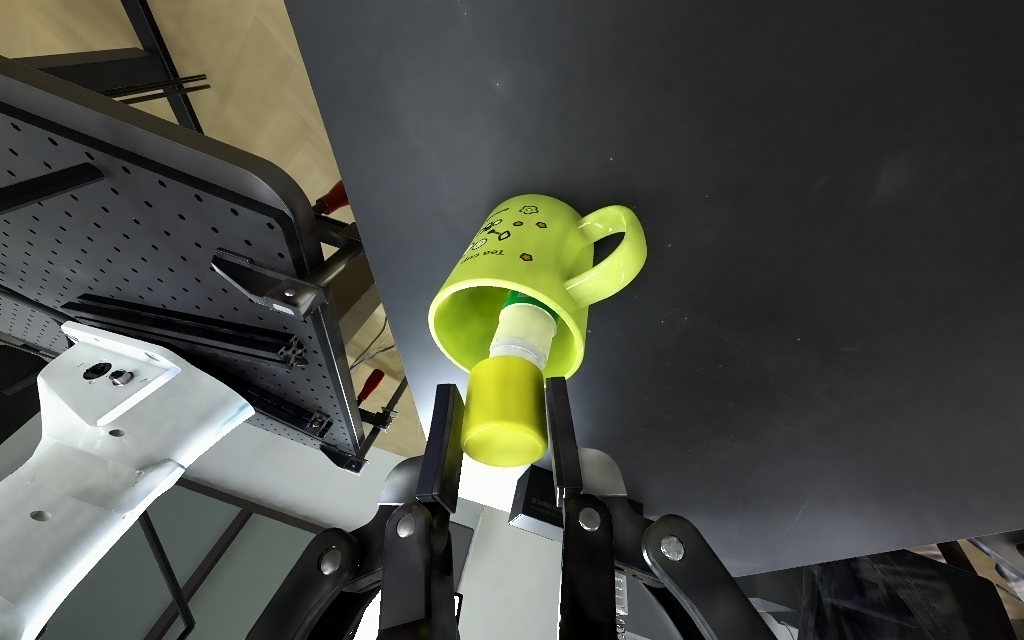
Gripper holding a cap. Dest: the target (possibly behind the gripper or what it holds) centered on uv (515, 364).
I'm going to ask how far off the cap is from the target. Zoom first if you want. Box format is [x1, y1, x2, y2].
[420, 290, 600, 470]
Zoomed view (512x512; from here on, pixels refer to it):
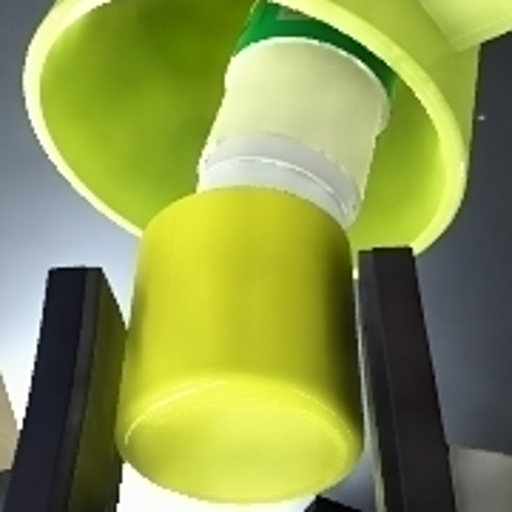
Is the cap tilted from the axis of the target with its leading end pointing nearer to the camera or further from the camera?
further
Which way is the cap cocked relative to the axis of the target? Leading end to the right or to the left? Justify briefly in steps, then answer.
Leading end at (245, 257)
20 mm back along its center line: (241, 382)
If it were straight, that would be at (204, 384)
The difference has a component of 34.5 px to the right
At about 7.79 px/mm, that's 34.5 / 7.79 = 4.4 mm
Its tail end leans asin(4.4 / 20) = 13° that way, so its leading end points to the left
=> left
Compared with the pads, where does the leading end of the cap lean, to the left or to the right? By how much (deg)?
0°
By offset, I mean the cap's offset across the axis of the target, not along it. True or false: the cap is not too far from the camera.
True
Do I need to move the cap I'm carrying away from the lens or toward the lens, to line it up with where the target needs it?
I need to move it away from the lens.
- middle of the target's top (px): (270, 213)
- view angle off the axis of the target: 55°
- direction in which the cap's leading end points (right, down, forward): [0.01, -0.65, 0.76]
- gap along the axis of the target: 12.2 mm
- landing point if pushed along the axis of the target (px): (265, 192)
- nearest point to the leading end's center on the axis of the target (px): (251, 277)
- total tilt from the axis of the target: 15°
